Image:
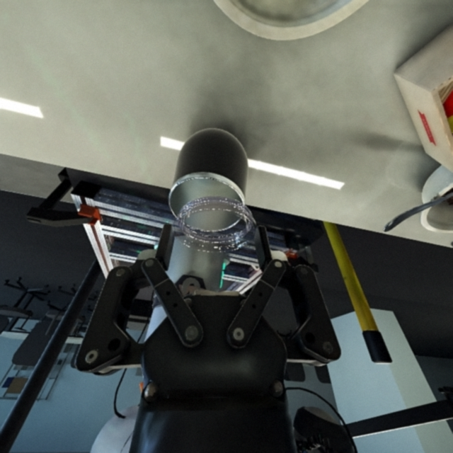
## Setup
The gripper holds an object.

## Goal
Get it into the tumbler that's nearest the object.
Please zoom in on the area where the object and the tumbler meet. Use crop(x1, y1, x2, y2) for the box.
crop(130, 90, 310, 270)
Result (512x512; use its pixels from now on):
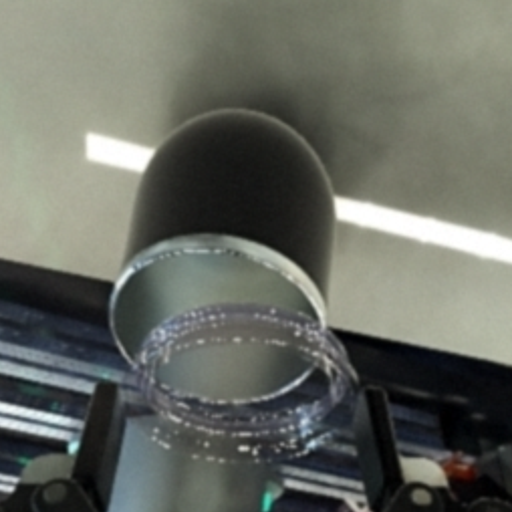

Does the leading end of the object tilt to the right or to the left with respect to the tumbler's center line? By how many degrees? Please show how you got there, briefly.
Leading end at [243, 369]
10 mm back along its center line: [242, 393]
If it were straight, that would be at [240, 391]
The difference has a component of 2.2 px to the right
At about 2.98 px/mm, that's 2.2 / 2.98 = 0.7 mm
Its rear end leans asin(0.7 / 10) = 4° that way, so its leading end points to the left
So: left, 4°

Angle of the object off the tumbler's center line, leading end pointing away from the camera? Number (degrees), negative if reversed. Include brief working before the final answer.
Leading end at [243, 369]
10 mm back along its center line: [242, 393]
If it were straight, that would be at [240, 391]
The difference has a component of 1.5 px further from the camera
At about 1.85 px/mm, that's 1.5 / 1.85 = 0.8 mm
Its rear end leans asin(0.8 / 10) = 5° that way, so its leading end points nearer to the camera
So: -5
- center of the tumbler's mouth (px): [218, 338]
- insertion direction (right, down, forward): [0.05, -0.77, 0.63]
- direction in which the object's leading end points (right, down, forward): [-0.01, -0.83, 0.56]
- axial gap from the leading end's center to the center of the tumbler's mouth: 13.6 mm
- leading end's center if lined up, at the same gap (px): [213, 366]
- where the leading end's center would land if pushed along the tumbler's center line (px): [246, 340]
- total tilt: 6°
